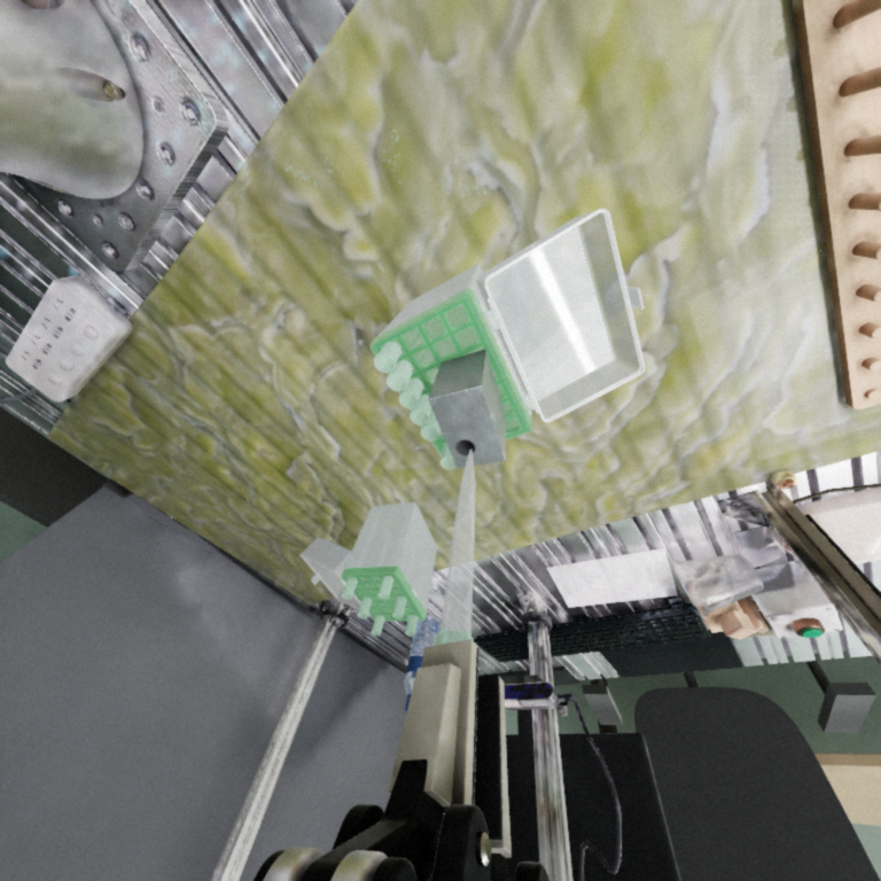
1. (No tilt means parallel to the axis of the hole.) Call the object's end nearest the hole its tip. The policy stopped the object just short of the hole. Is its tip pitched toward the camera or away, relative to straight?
Its tip is pitched away from the camera.
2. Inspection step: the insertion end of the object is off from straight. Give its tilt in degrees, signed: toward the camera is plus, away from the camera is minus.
-6°
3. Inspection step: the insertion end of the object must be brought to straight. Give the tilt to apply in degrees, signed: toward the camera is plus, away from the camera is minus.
6°
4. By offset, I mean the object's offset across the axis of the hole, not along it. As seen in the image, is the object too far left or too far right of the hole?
Too far right
